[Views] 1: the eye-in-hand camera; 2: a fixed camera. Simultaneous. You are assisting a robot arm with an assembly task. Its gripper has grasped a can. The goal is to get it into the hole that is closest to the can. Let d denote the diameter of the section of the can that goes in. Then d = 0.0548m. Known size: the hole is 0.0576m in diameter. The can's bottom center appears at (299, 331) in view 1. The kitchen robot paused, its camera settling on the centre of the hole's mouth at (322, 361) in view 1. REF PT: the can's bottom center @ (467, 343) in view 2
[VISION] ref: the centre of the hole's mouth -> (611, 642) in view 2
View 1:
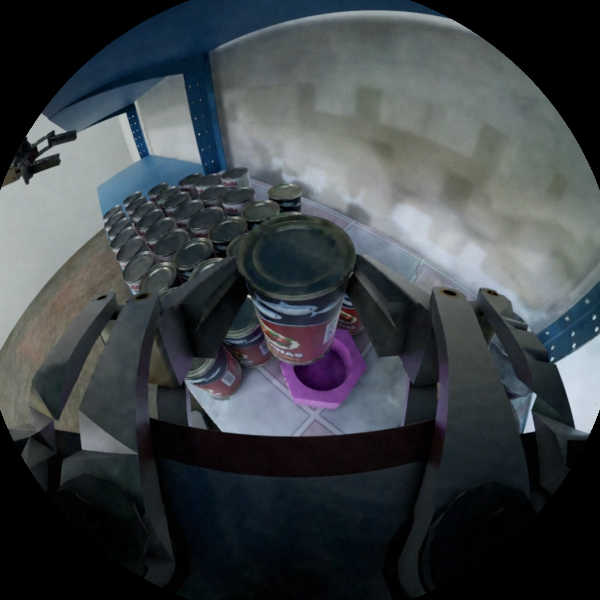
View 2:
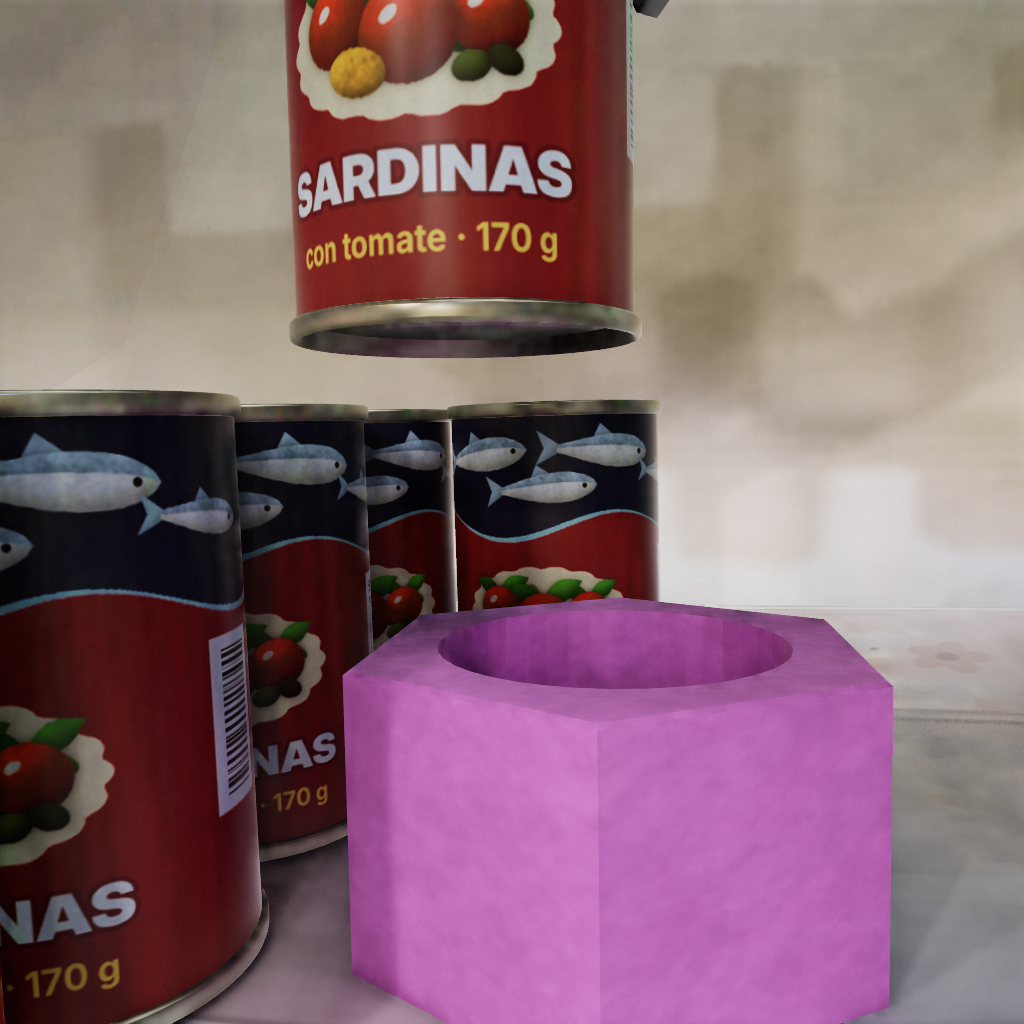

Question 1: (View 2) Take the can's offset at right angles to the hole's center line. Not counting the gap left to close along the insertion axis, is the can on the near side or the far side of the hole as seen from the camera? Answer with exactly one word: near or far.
near
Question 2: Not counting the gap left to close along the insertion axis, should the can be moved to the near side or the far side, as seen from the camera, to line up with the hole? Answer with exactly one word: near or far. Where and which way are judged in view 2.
far
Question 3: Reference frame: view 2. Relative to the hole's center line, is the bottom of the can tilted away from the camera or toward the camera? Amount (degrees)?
away, 0.6 degrees
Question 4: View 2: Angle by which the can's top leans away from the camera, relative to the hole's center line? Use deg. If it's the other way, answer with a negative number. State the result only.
-0.6
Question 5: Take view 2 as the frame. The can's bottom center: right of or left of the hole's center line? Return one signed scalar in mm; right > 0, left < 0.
-23
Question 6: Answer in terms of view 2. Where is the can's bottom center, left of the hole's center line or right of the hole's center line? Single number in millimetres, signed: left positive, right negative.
+23
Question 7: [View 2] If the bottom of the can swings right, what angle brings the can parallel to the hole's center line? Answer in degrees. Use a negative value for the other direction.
+0.1
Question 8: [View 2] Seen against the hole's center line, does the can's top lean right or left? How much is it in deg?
right, 0.1 degrees
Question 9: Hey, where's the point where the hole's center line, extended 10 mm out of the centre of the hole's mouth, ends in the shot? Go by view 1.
(323, 358)
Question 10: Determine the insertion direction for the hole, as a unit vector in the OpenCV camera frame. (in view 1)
[0.01, 0.56, 0.83]
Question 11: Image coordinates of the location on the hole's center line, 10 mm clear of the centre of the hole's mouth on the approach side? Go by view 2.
(610, 582)
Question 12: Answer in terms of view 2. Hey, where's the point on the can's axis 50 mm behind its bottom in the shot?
(460, 15)
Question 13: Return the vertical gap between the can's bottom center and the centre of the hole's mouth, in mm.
49 mm
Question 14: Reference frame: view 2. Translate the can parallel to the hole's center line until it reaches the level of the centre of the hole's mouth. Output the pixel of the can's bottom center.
(473, 649)
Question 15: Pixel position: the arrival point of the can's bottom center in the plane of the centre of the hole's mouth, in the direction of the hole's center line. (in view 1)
(300, 353)
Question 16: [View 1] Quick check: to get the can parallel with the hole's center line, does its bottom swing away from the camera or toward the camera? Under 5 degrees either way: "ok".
ok
